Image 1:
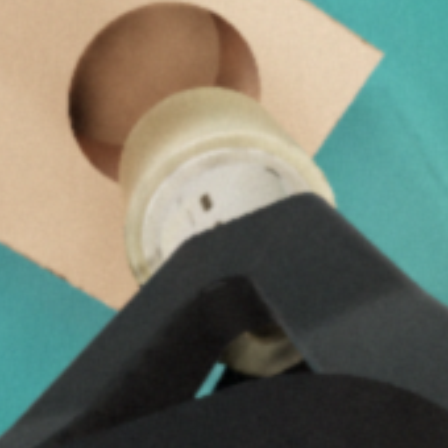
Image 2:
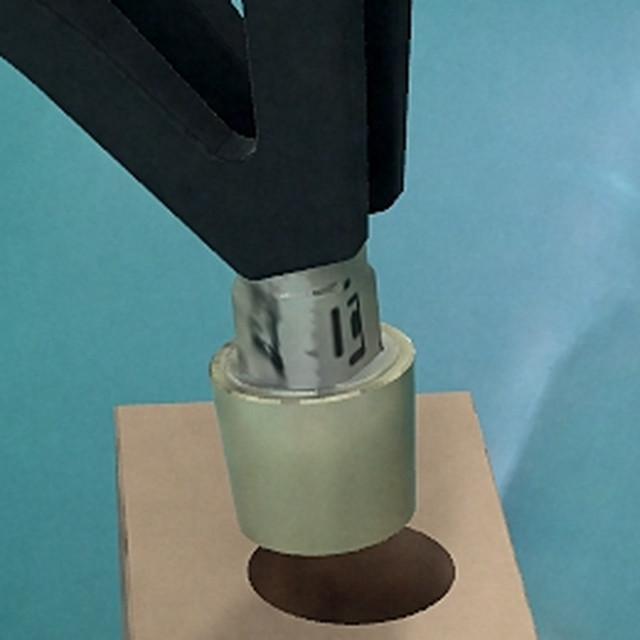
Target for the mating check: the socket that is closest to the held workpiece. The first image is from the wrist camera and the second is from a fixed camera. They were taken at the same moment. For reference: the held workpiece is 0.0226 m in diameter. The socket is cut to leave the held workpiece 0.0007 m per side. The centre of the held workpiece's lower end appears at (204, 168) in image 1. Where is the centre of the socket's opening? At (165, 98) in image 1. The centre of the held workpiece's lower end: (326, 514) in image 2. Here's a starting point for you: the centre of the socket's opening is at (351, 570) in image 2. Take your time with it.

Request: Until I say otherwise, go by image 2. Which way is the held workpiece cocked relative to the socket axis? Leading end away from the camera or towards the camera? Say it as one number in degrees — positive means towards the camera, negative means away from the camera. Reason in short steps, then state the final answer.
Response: Leading end at (326, 514)
20 mm back along its center line: (310, 353)
If it were straight, that would be at (327, 356)
The difference has a component of 4.1 px away from the camera
At about 4.27 px/mm, that's 4.1 / 4.27 = 1.0 mm
Its back end leans asin(1.0 / 20) = 3° that way, so its leading end points towards the camera
Answer: 3
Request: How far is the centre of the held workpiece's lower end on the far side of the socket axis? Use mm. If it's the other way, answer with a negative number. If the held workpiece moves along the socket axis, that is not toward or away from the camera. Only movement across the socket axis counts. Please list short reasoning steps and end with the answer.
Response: Image 2: leading end at (326, 514), socket at (351, 570)
Image 1: leading end at (204, 168), socket at (165, 98)
Let g be the gap along the axis, d the offset away from image 2's camera, and s the offset to the right in image 2
s ≈ -2.8 mm
In image 2 it looks 6.1 mm out along the axis: 0.85 g + 0.52 d = 6.1
In image 1 it looks 9.0 mm out along the axis: 0.34 g - 0.92 d - 0.18 s = 9.0
Solving: g = 10.5 mm, d = -5.4 mm
Answer: -5.4
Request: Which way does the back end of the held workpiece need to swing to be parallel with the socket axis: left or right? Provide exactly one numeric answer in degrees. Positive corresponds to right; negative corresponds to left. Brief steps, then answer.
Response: Leading end at (326, 514)
20 mm back along its center line: (310, 353)
If it were straight, that would be at (327, 356)
The difference has a component of 17.2 px left
At about 9.2 px/mm, that's 17.2 / 9.2 = 1.9 mm
Its back end leans asin(1.9 / 20) = 5° that way, so its leading end points right
Answer: 5
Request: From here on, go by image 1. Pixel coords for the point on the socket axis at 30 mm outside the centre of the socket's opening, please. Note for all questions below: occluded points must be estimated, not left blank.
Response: (230, 176)
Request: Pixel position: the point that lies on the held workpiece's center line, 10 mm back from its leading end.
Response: (217, 200)
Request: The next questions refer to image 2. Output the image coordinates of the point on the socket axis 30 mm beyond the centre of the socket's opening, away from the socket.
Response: (353, 337)
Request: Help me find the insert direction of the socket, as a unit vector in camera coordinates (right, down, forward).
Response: [0.01, 0.86, 0.51]
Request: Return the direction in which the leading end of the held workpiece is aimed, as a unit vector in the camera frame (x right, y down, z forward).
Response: [0.10, 0.88, 0.47]
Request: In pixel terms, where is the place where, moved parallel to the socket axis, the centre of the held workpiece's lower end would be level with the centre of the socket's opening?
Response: (326, 594)
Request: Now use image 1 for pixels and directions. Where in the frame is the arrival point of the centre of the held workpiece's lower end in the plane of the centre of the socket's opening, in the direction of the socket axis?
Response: (183, 142)
